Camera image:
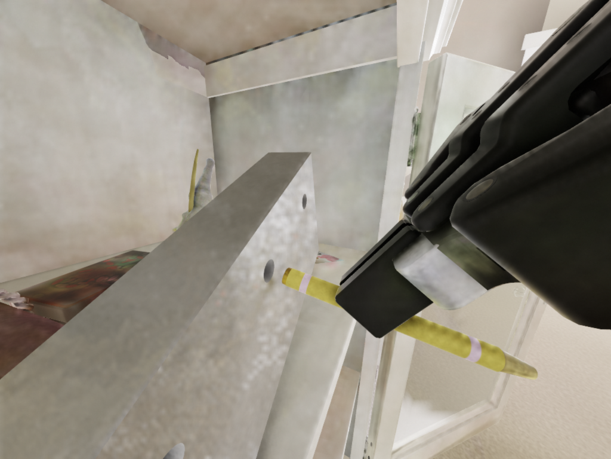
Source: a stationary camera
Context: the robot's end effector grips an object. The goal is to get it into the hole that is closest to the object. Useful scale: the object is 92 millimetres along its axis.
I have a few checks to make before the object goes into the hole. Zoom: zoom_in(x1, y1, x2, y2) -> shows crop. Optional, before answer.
zoom_in(230, 210, 330, 310)
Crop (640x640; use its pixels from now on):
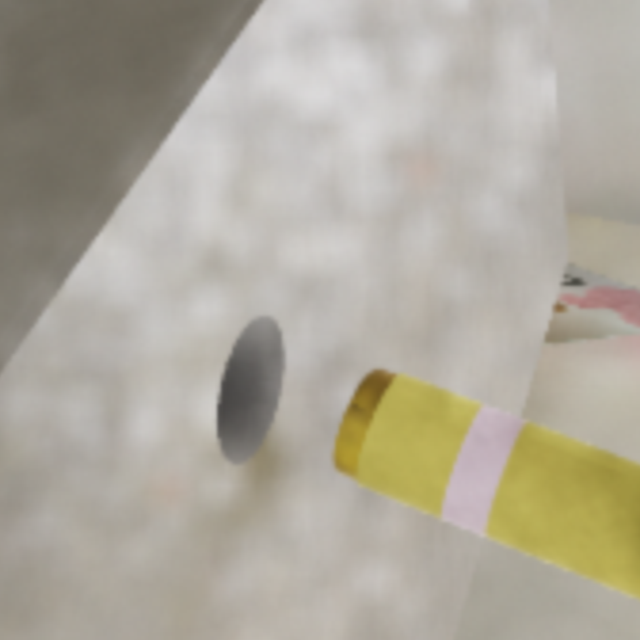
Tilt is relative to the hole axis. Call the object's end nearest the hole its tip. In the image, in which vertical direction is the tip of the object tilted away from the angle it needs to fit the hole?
Up
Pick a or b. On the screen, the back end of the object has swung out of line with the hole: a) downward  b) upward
a
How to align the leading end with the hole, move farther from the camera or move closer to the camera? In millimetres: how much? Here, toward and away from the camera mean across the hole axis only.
7.6 mm closer
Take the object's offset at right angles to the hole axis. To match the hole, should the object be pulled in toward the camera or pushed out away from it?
Pulled in
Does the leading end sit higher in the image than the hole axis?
No
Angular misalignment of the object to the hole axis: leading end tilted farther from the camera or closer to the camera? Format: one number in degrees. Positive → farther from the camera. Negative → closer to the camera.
-5.6
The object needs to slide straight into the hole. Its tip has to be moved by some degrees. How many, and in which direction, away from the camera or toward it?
5.6 degrees, away from the camera.
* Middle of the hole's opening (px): (252, 388)
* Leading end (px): (354, 417)
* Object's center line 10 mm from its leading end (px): (489, 471)
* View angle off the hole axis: 65.9°
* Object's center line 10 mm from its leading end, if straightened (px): (494, 441)
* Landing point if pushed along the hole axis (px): (294, 407)
